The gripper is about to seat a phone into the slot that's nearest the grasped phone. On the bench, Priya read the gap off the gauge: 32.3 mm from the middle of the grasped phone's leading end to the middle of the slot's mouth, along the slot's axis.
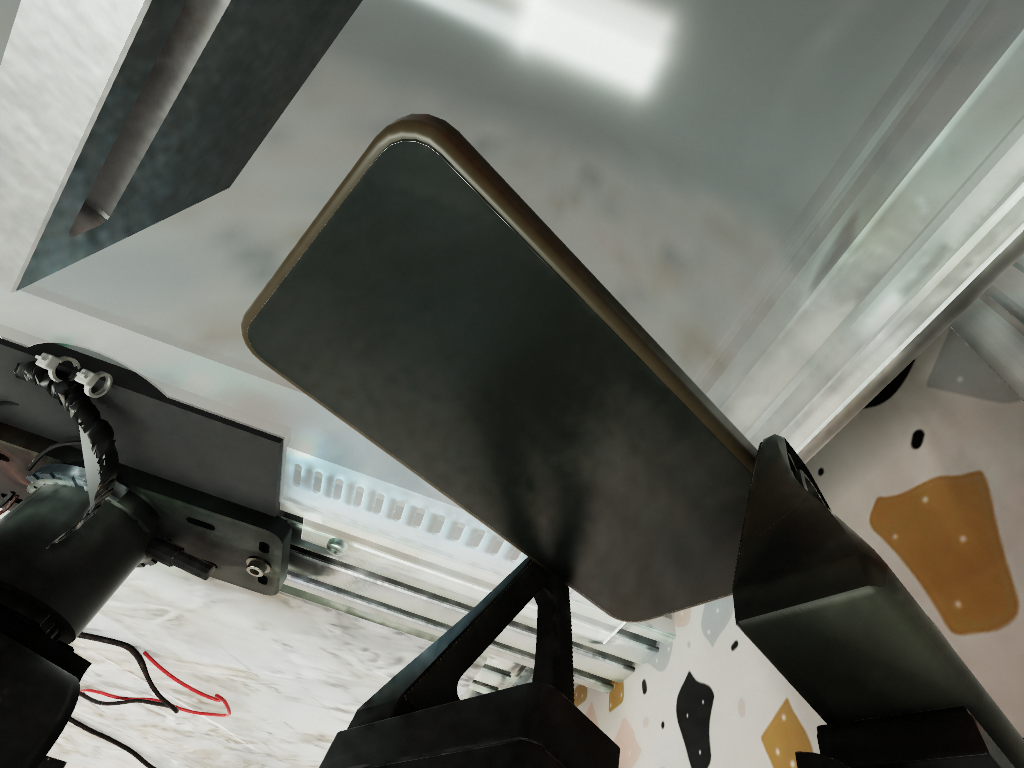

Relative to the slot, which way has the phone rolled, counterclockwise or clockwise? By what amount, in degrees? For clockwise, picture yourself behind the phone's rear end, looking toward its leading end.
1 degree counterclockwise
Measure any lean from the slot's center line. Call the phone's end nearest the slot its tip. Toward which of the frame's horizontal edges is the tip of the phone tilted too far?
Toward the bottom edge
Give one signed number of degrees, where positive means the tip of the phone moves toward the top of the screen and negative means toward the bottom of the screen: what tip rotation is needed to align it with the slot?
3
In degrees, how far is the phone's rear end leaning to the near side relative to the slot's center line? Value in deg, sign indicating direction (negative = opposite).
1
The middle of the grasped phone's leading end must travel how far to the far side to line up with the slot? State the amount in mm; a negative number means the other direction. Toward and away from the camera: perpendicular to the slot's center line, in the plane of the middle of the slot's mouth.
-5.7
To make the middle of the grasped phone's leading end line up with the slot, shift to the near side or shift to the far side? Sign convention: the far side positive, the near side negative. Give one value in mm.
-5.7
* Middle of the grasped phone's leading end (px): [307, 230]
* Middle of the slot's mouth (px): [156, 99]
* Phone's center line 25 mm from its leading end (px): [397, 308]
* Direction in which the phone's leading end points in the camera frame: [-0.70, -0.62, -0.34]
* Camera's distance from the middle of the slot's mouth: 12.6 cm
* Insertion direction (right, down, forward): [-0.66, -0.66, -0.36]
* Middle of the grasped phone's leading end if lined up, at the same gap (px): [299, 234]
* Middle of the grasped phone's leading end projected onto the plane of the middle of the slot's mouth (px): [173, 102]
